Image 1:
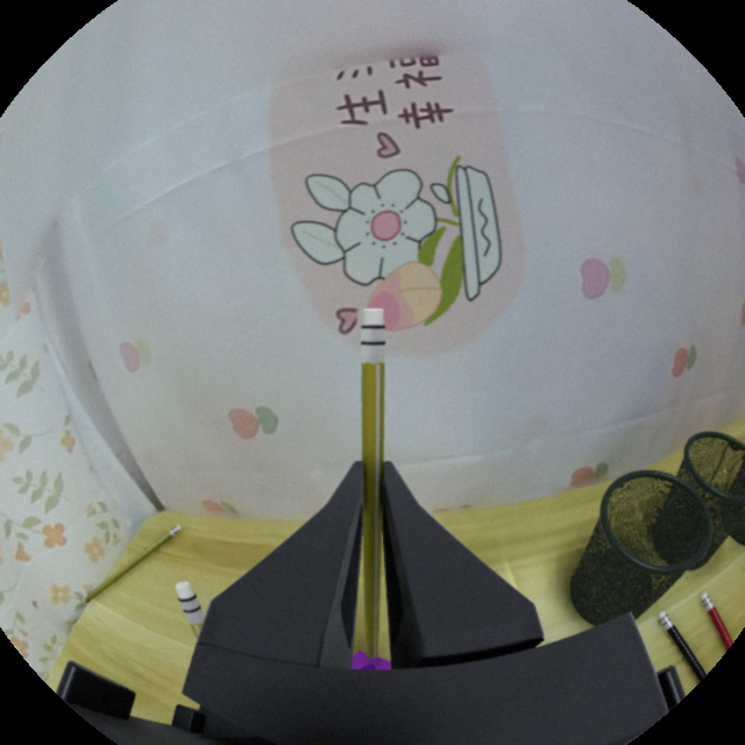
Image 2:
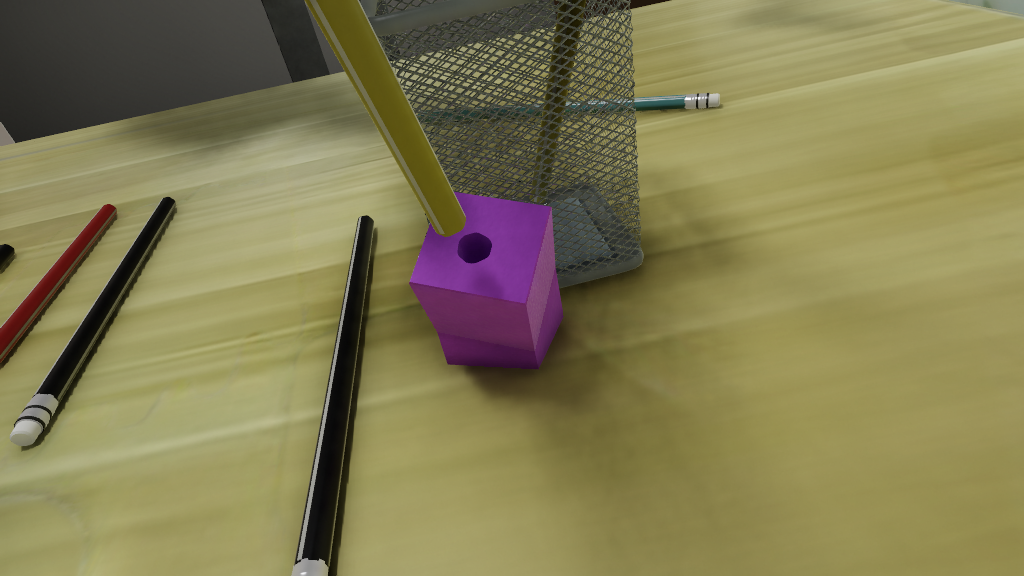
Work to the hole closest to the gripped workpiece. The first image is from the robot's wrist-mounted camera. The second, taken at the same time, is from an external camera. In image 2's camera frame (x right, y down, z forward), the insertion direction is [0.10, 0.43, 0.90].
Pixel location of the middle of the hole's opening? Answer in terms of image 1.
(368, 668)

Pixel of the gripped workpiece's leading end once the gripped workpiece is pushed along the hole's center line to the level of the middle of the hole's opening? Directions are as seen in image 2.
(461, 254)

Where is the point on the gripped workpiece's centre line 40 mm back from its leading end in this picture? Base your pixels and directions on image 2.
(368, 69)

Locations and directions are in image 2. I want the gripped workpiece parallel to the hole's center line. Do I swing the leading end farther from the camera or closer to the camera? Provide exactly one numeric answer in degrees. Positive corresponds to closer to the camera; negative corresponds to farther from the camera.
-15.7

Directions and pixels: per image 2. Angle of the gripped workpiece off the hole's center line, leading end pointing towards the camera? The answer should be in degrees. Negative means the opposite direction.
15.7

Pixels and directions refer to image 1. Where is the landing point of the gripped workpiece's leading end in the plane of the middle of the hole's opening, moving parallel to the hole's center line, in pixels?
(374, 668)

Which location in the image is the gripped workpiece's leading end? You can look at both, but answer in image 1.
(372, 653)

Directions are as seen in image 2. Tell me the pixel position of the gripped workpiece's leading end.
(450, 224)

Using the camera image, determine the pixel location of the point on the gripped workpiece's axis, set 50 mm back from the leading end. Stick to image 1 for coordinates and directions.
(372, 606)

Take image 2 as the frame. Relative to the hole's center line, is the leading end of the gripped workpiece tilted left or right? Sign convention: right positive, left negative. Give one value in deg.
6.6

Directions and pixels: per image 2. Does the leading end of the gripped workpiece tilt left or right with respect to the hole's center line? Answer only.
Right

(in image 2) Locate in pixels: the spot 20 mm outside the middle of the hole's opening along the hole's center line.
(460, 202)

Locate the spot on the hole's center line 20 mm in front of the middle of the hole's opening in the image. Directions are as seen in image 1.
(364, 648)

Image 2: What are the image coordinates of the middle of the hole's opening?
(474, 247)

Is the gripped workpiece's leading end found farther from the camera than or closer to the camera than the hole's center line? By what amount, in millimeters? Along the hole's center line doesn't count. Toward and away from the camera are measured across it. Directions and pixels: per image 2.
Closer, 0.6 mm
